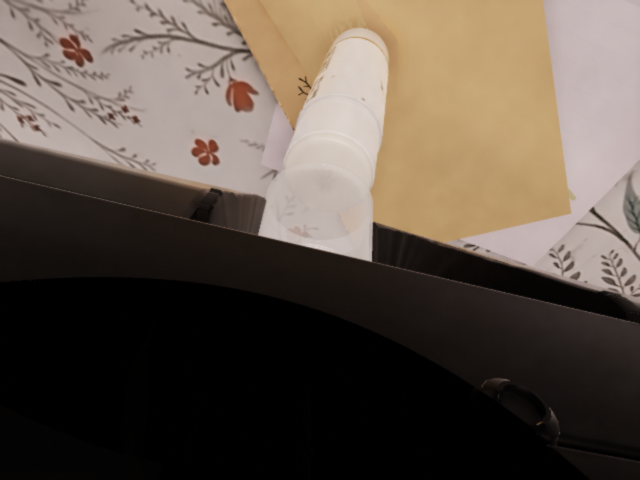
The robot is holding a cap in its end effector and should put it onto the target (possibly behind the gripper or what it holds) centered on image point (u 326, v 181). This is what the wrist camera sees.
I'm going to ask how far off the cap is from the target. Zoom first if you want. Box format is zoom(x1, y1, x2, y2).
zoom(220, 100, 400, 280)
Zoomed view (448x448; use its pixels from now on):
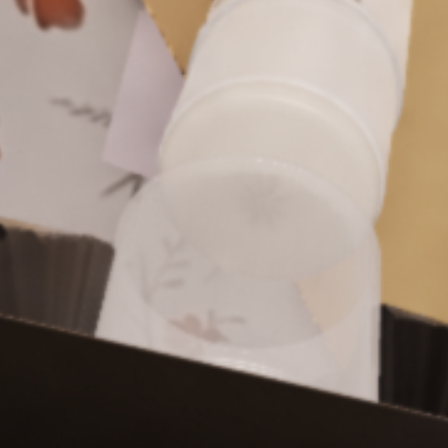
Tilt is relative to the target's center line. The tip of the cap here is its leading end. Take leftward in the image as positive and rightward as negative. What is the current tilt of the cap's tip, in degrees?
5°
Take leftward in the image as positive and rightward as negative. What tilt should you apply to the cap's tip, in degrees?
-5°
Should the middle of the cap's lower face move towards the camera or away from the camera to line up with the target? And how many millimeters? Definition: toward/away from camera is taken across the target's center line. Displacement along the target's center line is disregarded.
4 mm towards
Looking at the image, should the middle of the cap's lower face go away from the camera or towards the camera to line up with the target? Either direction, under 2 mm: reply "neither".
towards
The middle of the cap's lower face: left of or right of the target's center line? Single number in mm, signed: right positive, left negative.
0
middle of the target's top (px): [263, 203]
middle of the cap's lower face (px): [246, 261]
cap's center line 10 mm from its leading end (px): [238, 334]
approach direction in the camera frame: [0.16, -0.65, 0.74]
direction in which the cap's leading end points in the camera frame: [0.08, -0.73, 0.68]
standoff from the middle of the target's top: 5 mm
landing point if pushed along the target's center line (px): [254, 234]
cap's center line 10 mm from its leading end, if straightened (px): [229, 325]
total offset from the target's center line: 4 mm
